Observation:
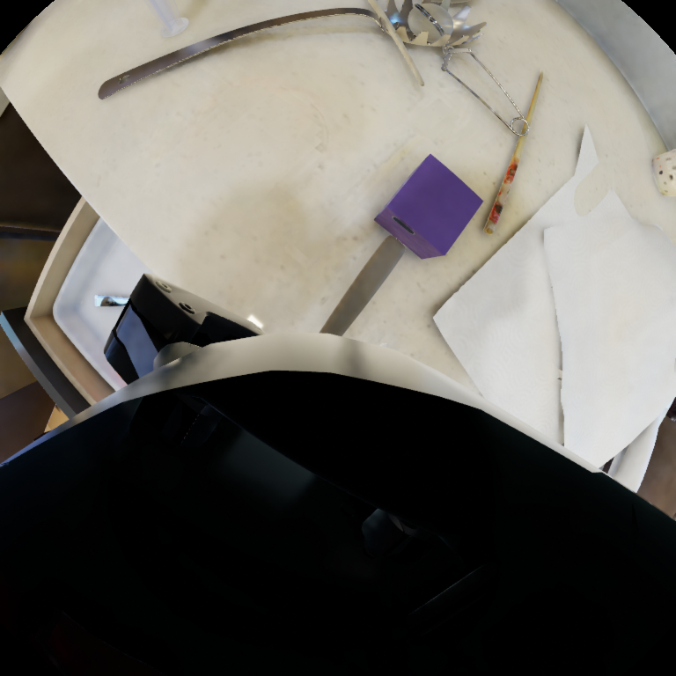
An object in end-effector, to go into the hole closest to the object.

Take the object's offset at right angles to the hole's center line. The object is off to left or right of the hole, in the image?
Right
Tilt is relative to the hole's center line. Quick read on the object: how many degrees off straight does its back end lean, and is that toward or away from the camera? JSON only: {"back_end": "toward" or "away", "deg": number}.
{"back_end": "toward", "deg": 11}
